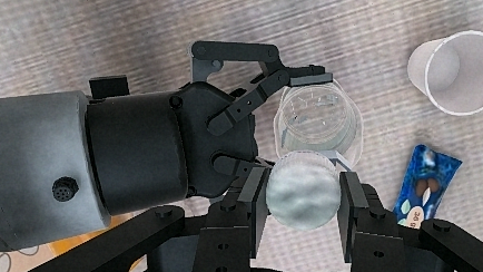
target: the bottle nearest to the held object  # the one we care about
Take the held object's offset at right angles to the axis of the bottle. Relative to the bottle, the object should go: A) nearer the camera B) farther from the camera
B
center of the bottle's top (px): (327, 183)
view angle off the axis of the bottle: 23 deg
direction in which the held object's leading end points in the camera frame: [0.02, -0.29, 0.96]
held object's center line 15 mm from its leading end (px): (303, 196)
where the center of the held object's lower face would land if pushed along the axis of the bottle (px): (304, 177)
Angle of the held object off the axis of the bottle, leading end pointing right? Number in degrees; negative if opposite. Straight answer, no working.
2
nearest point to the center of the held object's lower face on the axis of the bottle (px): (328, 188)
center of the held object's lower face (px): (304, 182)
